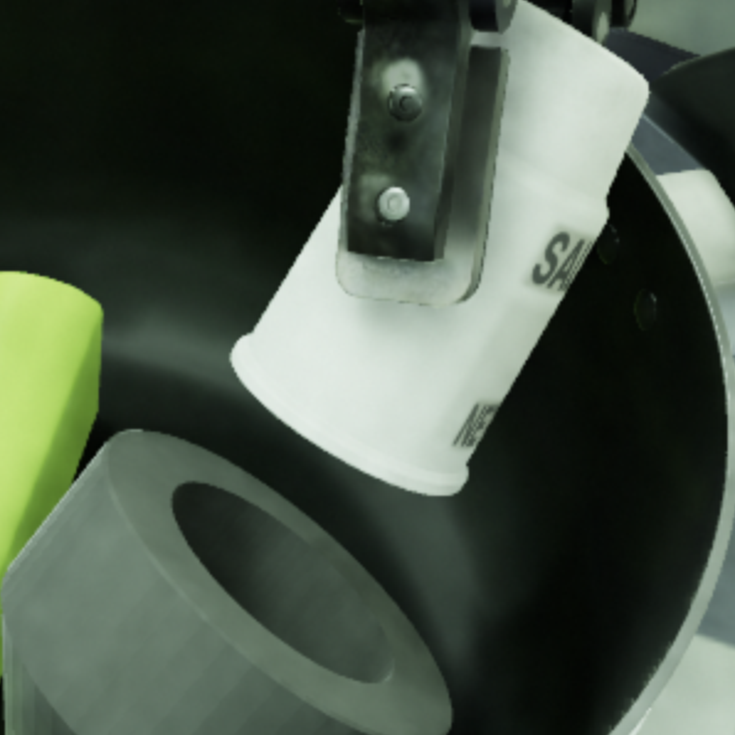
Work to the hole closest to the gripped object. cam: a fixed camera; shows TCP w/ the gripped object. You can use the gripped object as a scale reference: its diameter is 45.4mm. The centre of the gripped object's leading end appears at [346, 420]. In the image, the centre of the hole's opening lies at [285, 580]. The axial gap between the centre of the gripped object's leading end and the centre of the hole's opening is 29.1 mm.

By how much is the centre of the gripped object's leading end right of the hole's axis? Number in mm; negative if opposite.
-10.1
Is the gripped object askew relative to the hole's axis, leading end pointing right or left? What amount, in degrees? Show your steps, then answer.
Leading end at [346, 420]
50 mm back along its center line: [505, 152]
If it were straight, that would be at [548, 183]
The difference has a component of 52.1 px left
At about 6.33 px/mm, that's 52.1 / 6.33 = 8.2 mm
Its tail end leans asin(8.2 / 50) = 9° that way, so its leading end points right
Answer: 9 degrees right
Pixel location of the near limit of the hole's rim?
[254, 619]
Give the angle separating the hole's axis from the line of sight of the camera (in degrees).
71
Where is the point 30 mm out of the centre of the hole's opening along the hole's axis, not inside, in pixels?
[395, 454]
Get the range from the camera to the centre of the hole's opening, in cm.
31.4 cm
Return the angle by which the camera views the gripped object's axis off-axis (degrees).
75
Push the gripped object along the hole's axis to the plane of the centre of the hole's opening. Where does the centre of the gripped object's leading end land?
[241, 543]
